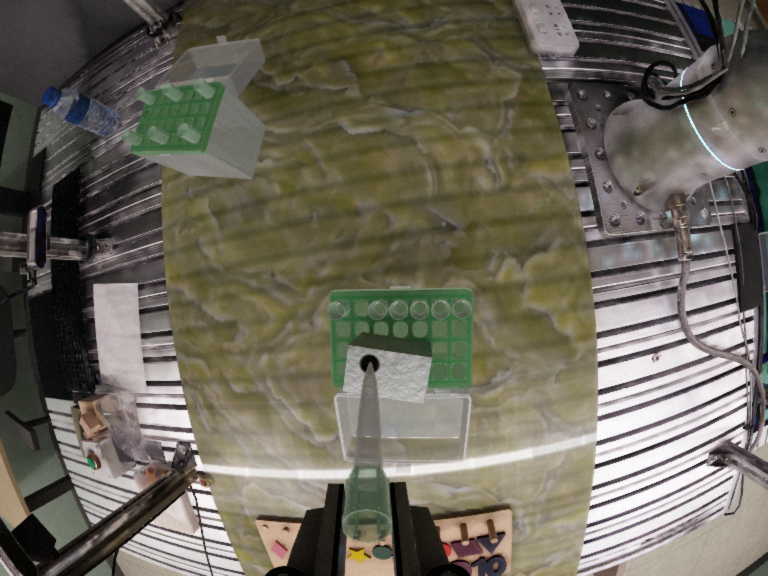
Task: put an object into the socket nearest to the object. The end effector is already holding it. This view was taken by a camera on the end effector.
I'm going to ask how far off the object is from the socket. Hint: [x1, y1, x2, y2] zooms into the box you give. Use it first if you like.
[340, 310, 440, 410]
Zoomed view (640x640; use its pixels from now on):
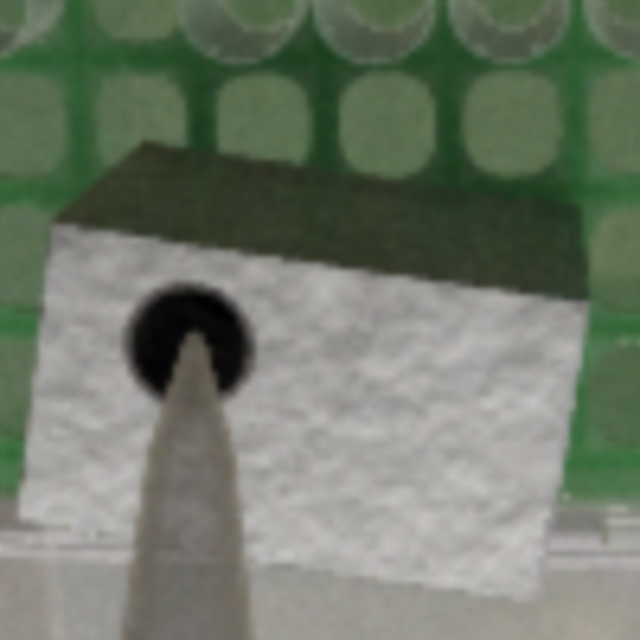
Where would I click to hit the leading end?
(194, 339)
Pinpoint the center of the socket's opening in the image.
(188, 347)
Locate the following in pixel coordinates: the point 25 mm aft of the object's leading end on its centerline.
(192, 422)
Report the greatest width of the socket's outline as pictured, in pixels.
118
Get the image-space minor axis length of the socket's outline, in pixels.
112
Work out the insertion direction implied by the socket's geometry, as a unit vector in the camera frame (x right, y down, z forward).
[0.11, -0.02, 0.99]
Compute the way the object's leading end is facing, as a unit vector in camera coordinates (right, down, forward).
[-0.03, -0.11, 0.99]
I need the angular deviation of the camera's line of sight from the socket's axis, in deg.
16
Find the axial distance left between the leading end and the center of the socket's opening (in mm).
2.3
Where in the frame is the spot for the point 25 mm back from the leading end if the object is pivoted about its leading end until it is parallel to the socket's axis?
(154, 399)
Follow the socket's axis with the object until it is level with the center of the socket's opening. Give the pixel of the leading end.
(197, 333)
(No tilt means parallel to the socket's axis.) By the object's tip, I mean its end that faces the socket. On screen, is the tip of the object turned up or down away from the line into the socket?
up
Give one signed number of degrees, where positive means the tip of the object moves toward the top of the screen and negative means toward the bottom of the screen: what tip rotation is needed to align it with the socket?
-5
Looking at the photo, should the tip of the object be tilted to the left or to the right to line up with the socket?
To the right.
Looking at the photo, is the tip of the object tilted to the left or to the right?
To the left.
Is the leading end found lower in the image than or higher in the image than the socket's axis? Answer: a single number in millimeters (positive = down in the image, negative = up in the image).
-1.5
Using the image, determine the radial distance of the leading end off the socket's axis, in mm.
1.8
